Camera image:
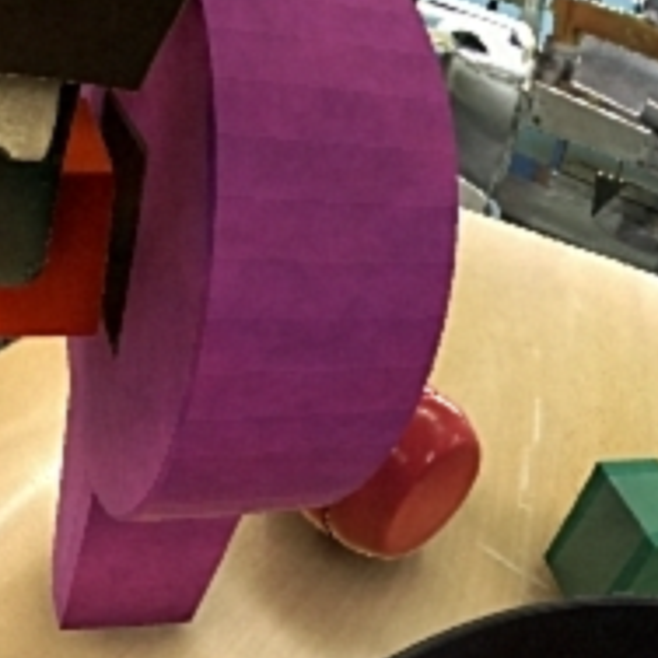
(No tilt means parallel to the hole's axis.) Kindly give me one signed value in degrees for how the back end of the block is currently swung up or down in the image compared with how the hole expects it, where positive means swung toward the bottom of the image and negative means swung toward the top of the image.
+3.0°

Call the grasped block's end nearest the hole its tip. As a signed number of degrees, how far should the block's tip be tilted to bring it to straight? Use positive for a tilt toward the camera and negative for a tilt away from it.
-1.7°

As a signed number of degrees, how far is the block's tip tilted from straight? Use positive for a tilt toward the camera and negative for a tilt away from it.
+1.7°
